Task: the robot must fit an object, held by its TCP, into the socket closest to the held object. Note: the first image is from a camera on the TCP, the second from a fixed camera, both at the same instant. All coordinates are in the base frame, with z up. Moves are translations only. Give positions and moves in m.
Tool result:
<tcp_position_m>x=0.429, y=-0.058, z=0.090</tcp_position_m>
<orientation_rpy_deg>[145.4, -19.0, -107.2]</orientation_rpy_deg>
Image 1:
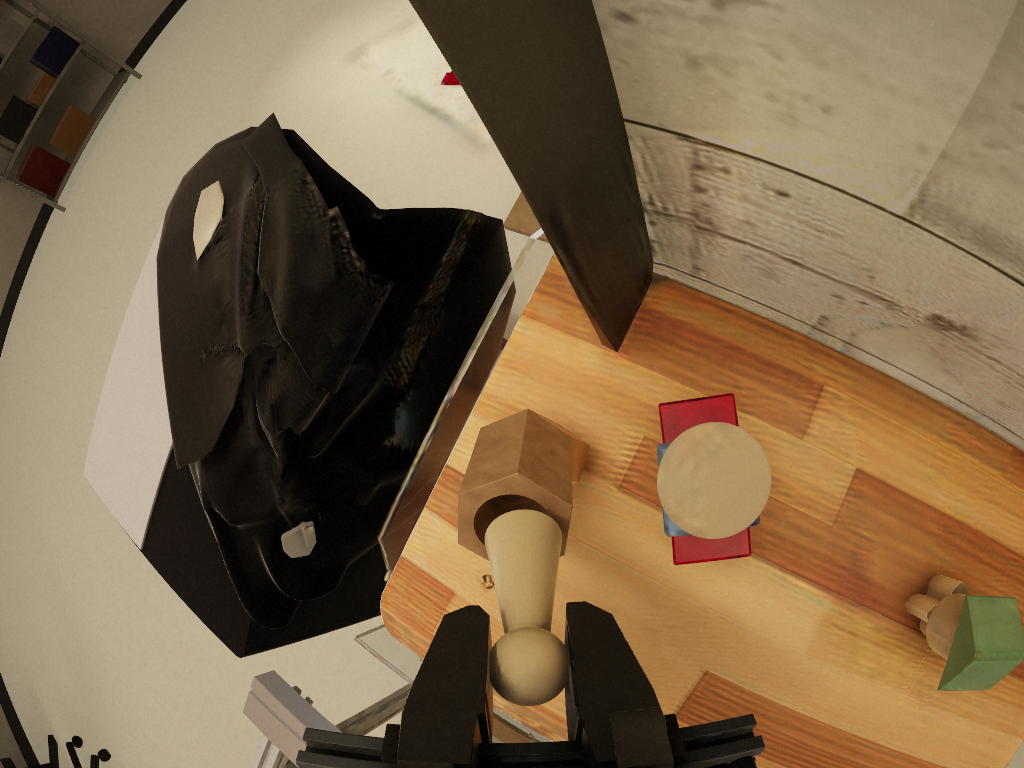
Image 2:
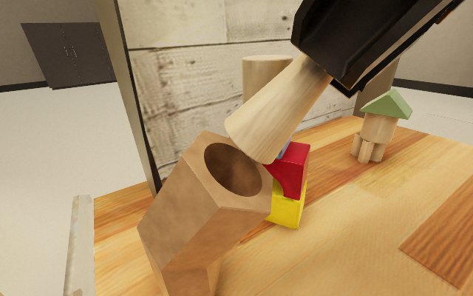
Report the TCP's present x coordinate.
0.429 m
